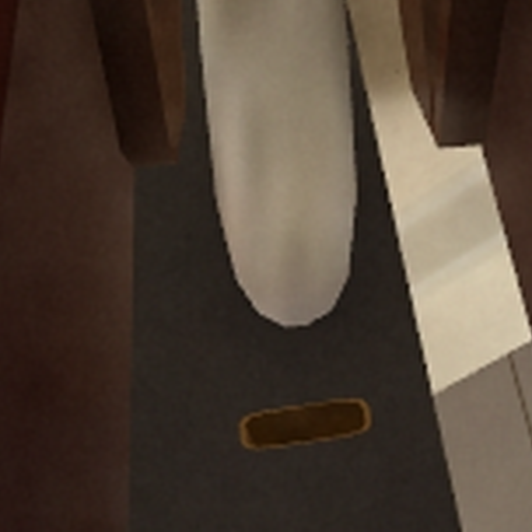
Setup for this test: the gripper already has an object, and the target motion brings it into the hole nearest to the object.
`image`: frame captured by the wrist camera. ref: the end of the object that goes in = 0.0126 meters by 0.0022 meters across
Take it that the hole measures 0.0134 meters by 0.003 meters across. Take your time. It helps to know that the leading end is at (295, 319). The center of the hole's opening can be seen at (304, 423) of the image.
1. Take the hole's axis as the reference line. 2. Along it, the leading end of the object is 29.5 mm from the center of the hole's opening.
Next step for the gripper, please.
Tilt the object's tail end 10° to the left and 9° toward the viewer, pivoting on its leading end. Turn it 3° anticlockwise, as seen from its tail end. Shift the object 2.4 mm to the left and 2.9 mm away from the viewer. Then slide it straight in.
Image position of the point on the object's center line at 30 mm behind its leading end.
(277, 75)
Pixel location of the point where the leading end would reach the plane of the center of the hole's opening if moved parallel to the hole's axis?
(335, 444)
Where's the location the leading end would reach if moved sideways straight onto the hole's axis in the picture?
(261, 298)
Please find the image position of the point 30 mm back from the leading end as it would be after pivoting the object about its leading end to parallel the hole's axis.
(240, 147)
